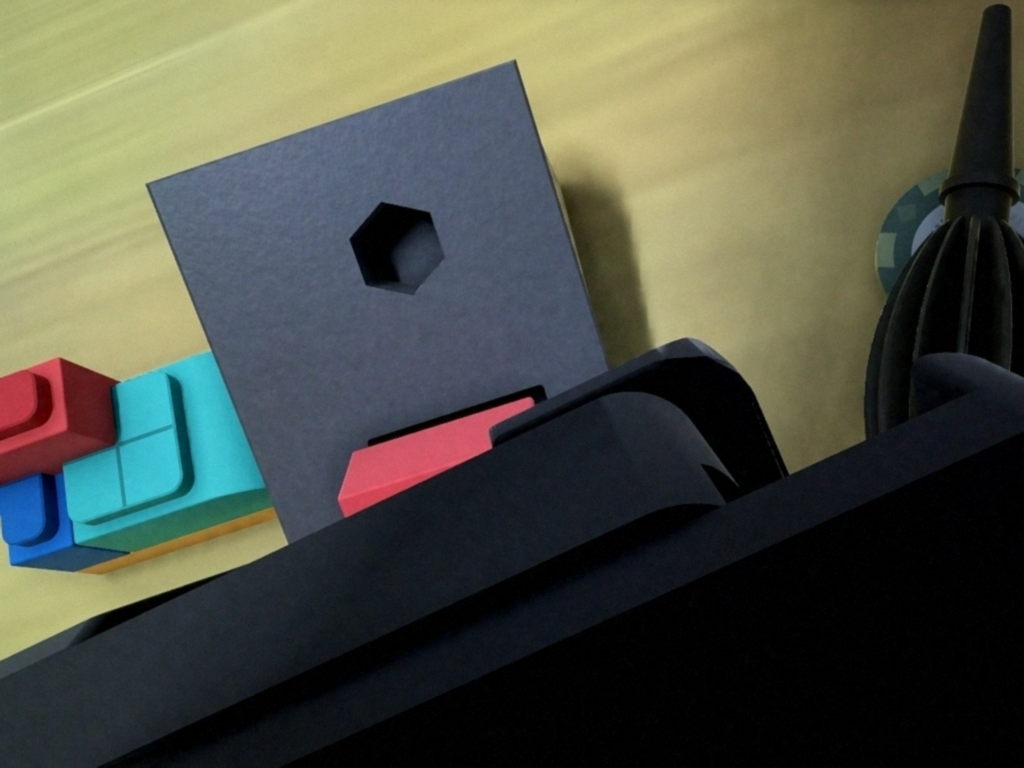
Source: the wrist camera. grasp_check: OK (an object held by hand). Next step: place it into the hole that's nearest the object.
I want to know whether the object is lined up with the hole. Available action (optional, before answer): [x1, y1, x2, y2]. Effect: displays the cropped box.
[280, 270, 680, 670]
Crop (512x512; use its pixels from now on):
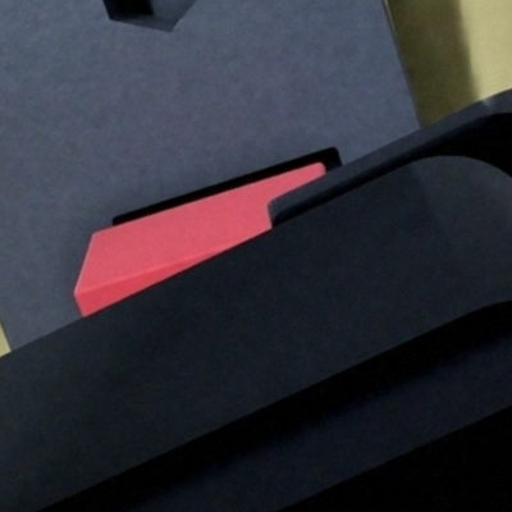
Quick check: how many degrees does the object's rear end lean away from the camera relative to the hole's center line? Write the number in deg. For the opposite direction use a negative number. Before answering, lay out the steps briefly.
Leading end at [225, 250]
10 mm back along its center line: [224, 280]
If it were straight, that would be at [222, 273]
The difference has a component of 6.0 px further from the camera
At about 7.75 px/mm, that's 6.0 / 7.75 = 0.8 mm
Its rear end leans asin(0.8 / 10) = 5° that way, so its leading end points nearer to the camera
So: +5
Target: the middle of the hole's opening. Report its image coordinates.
[241, 237]
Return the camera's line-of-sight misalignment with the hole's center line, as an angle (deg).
16
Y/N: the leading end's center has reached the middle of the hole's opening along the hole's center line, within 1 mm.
No
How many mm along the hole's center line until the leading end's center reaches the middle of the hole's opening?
7.6 mm
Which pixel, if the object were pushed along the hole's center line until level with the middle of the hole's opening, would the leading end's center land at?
[227, 234]
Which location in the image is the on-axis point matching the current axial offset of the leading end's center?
[240, 253]
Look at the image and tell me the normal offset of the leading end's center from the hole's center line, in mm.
2.1
